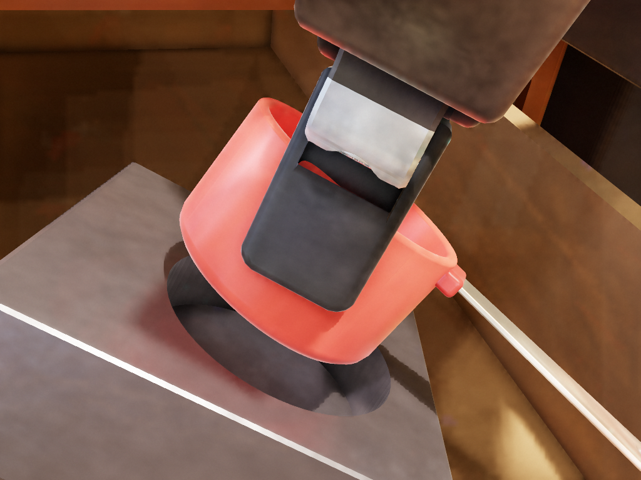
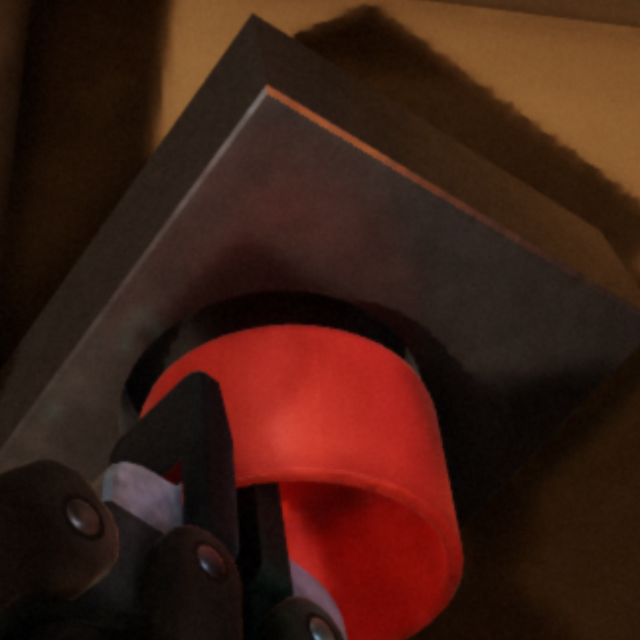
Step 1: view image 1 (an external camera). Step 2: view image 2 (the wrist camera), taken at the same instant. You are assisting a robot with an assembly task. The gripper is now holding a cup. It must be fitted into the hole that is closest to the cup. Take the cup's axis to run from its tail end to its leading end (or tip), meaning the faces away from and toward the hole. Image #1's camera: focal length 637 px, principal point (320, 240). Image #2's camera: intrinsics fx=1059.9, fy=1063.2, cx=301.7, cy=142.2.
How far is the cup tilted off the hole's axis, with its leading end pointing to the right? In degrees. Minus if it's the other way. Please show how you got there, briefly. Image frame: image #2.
Leading end at (287, 418)
20 mm back along its center line: (290, 517)
If it were straight, that would be at (300, 504)
The difference has a component of 11.2 px to the left
At about 6.23 px/mm, that's 11.2 / 6.23 = 1.8 mm
Its tail end leans asin(1.8 / 20) = 5° that way, so its leading end points to the right
=> +5

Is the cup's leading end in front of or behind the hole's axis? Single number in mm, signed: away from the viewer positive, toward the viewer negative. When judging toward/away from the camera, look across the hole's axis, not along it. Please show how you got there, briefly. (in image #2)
Image #2: leading end at (287, 418), hole at (272, 417)
Image #1: leading end at (272, 284), hole at (283, 324)
Let g be the gap along the axis, d the offset away from image #2's camera, and s the offset to the right in image #2
s ≈ 2.6 mm
In image #2 it looks 0.5 mm out along the axis: 0.67 g + 0.74 d - 0.01 s = 0.5
In image #1 it looks 6.4 mm out along the axis: 0.89 g + 0.35 d + 0.29 s = 6.4
Solving: g = 9.4 mm, d = -7.8 mm
=> -7.8

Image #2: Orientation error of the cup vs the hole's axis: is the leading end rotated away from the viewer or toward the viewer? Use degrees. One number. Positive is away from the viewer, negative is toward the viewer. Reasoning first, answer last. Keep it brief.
Leading end at (287, 418)
20 mm back along its center line: (290, 517)
If it were straight, that would be at (300, 504)
The difference has a component of 13.2 px away from the viewer
At about 4.53 px/mm, that's 13.2 / 4.53 = 2.9 mm
Its tail end leans asin(2.9 / 20) = 8° that way, so its leading end points toward the viewer
=> -8

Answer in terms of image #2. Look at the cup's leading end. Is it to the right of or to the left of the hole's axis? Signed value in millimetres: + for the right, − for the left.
+2.6
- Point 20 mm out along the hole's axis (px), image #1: (325, 255)
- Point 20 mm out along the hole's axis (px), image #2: (283, 497)
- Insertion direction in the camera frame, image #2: [-0.11, -0.45, 0.88]
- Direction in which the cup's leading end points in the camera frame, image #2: [-0.03, -0.59, 0.81]
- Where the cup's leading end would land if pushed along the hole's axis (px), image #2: (282, 384)
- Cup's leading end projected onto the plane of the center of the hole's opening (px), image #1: (253, 316)
